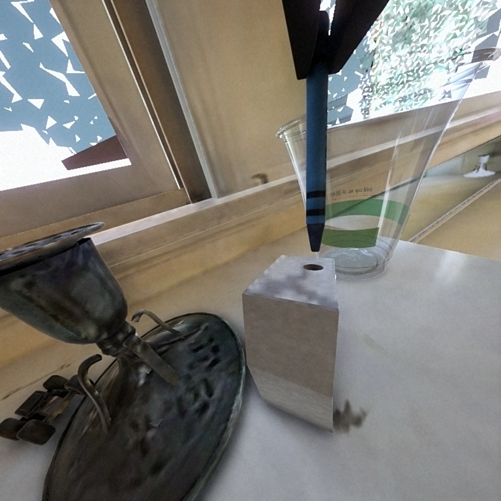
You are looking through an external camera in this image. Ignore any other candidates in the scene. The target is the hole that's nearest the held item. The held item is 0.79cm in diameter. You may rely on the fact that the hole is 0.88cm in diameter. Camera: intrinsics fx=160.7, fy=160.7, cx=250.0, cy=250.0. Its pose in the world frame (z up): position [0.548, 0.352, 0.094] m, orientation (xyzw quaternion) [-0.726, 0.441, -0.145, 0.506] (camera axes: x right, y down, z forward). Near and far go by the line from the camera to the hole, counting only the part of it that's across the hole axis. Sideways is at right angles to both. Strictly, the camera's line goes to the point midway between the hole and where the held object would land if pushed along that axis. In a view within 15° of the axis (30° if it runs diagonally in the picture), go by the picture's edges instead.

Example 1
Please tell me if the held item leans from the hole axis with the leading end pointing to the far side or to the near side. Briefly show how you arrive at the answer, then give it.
Leading end at (315, 251)
50 mm back along its center line: (316, 128)
If it were straight, that would be at (320, 123)
The difference has a component of 4.0 px to the far side
At about 1.21 px/mm, that's 4.0 / 1.21 = 3.3 mm
Its tail end leans asin(3.3 / 50) = 4° that way, so its leading end points to the near side
Answer: near side

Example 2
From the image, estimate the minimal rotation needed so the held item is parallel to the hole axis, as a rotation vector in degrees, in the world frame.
[2, -3, -1]

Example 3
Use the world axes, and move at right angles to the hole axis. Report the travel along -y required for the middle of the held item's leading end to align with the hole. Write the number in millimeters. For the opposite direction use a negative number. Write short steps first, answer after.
Move right ≈ -0.7 mm, along [0.27, -0.96, -0.09]
Move to the far side ≈ -0.8 mm, along [0.91, 0.28, -0.29]
y: -0.7 × -0.96 + -0.8 × 0.28 = 0.4 mm
Answer: -0.4

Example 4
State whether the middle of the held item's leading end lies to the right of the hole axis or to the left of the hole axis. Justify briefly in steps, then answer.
Leading end at (315, 251), hole at (313, 267)
Gap along the axis ≈ 7.2 mm
Pushed straight in, it lands at (314, 266)
Its miss has a component of 1.6 px right
Scale that way ≈ 2.35 px/mm
Offset = 1.6 / 2.35 = 0.7 mm
Answer: right

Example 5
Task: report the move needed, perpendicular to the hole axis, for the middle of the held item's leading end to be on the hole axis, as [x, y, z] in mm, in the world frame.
[-0.9, 0.4, 0.3]
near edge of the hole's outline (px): (312, 270)
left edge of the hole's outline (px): (302, 266)
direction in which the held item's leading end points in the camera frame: [0.05, 0.99, 0.15]
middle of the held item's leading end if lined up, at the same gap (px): (313, 251)
